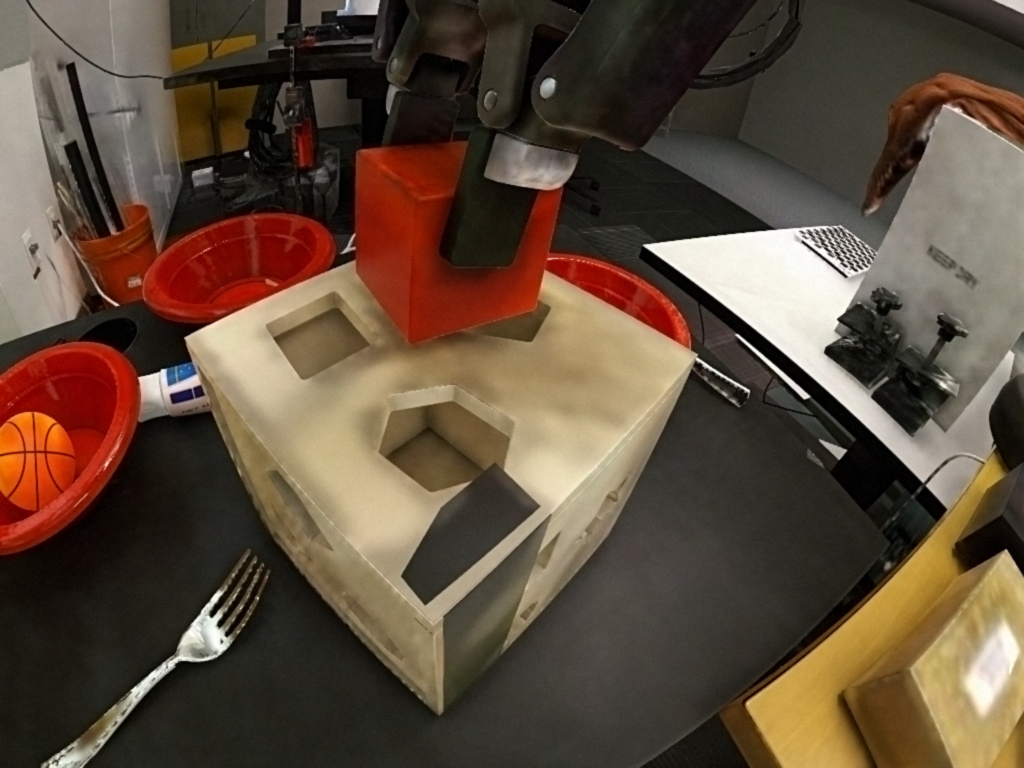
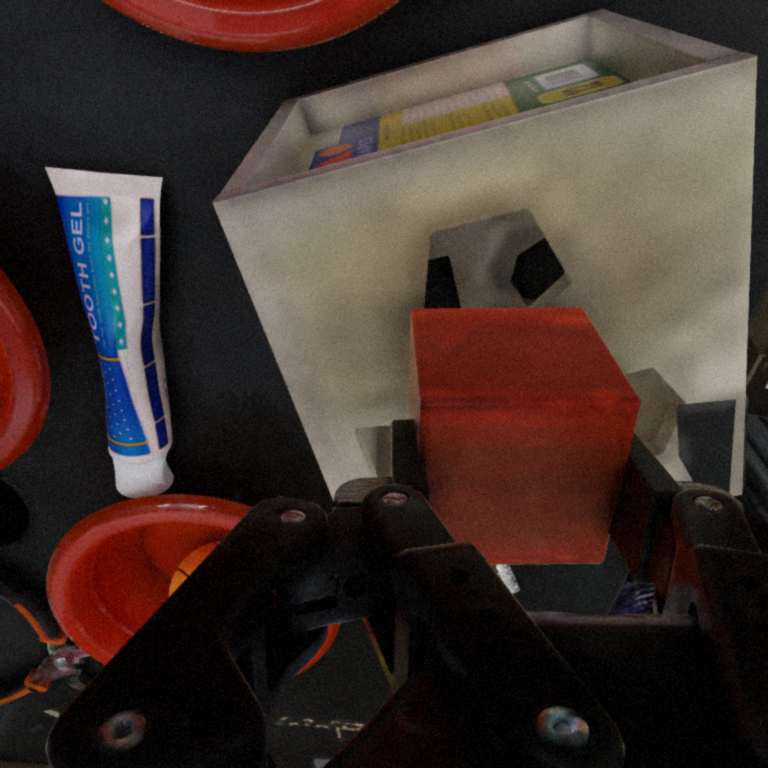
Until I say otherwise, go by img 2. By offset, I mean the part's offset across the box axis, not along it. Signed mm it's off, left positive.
7 mm
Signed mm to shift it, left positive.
-7 mm
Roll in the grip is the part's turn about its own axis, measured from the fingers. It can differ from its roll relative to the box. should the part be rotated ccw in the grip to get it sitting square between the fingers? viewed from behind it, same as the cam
no
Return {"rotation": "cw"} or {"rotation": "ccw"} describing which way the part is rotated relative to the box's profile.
{"rotation": "cw"}
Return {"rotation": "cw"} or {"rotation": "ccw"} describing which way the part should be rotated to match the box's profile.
{"rotation": "ccw"}
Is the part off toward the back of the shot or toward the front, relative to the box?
Toward the front
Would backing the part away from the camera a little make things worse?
No
